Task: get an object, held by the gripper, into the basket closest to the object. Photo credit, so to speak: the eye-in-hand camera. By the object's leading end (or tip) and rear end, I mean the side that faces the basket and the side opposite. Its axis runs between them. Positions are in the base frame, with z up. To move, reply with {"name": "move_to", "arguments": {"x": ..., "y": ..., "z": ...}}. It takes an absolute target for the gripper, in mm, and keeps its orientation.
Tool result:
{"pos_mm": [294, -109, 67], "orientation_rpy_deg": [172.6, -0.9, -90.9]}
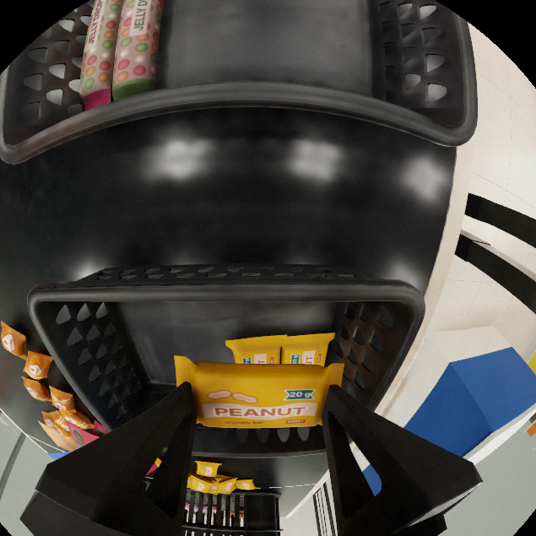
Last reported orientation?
[172.6, -0.9, -90.9]

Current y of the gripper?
-109
